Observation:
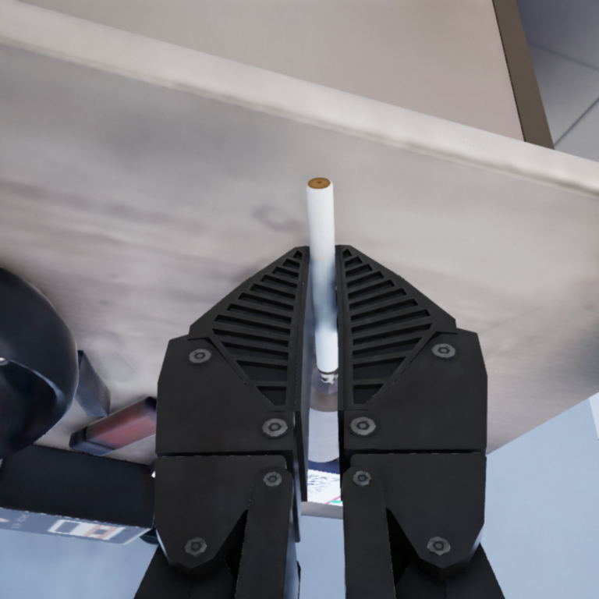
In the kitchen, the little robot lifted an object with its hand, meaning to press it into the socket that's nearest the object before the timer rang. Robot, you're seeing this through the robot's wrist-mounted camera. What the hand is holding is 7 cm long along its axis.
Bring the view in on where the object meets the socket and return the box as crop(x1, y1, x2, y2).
crop(260, 270, 400, 410)
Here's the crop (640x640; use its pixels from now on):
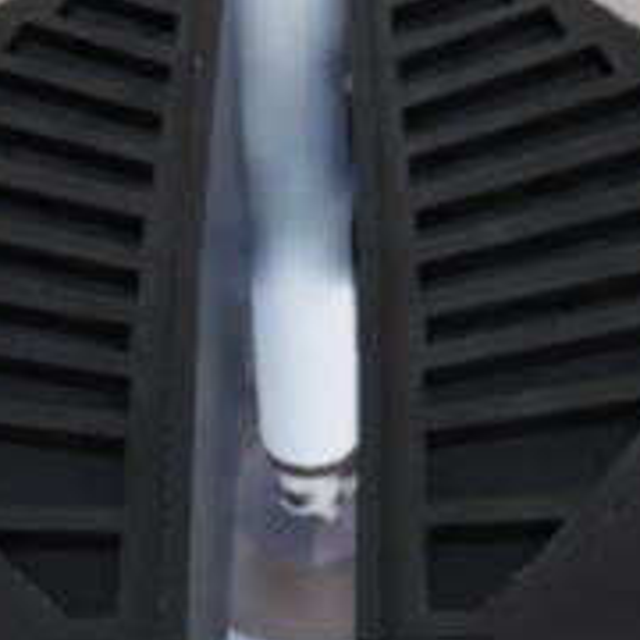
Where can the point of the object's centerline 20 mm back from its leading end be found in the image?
(303, 291)
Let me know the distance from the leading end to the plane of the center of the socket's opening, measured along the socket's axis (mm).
2.5
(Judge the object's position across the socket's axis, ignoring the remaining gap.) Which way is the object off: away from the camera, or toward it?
toward
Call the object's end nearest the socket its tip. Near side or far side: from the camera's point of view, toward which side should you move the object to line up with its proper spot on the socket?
Far side
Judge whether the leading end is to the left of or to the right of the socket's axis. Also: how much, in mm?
0.6 mm right
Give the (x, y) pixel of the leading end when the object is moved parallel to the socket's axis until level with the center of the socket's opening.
(311, 520)
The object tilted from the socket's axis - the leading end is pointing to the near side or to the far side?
near side
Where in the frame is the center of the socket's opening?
(306, 493)
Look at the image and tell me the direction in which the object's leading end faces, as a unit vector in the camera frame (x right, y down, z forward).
[0.06, 0.77, 0.64]
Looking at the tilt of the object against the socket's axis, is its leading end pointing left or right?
right
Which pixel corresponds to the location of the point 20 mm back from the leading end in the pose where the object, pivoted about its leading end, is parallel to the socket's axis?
(331, 368)
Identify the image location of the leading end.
(313, 504)
